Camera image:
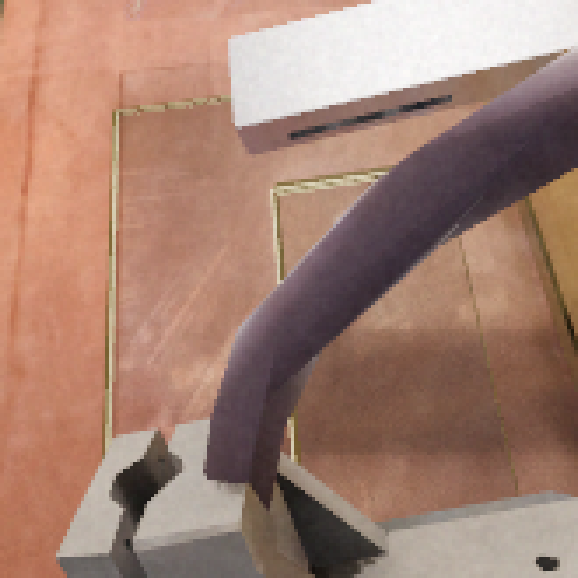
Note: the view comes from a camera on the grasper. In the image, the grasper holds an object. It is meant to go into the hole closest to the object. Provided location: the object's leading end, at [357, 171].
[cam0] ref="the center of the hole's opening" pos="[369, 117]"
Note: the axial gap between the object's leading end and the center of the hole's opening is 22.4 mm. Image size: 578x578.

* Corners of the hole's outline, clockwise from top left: [287, 133], [451, 94], [451, 101], [290, 139]
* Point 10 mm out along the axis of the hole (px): [374, 141]
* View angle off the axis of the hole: 44 degrees
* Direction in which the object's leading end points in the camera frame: [-0.15, -0.92, 0.37]
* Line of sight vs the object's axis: 50 degrees
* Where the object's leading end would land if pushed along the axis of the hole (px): [347, 115]
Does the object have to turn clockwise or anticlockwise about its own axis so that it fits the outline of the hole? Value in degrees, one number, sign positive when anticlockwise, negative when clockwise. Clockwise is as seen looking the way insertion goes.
4
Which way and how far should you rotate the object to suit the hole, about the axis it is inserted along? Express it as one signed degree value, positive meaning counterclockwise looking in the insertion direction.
+4°
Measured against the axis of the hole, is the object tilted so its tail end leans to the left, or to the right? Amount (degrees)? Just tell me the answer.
1 degree left
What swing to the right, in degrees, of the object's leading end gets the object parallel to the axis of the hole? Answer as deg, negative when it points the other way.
-1
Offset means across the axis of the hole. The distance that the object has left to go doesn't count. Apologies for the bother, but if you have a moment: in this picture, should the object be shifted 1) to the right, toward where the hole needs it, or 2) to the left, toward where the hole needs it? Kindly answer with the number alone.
1
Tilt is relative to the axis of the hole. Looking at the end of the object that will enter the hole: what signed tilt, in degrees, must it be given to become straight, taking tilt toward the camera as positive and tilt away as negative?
-2°
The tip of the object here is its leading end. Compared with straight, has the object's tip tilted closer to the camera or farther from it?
Closer to the camera.
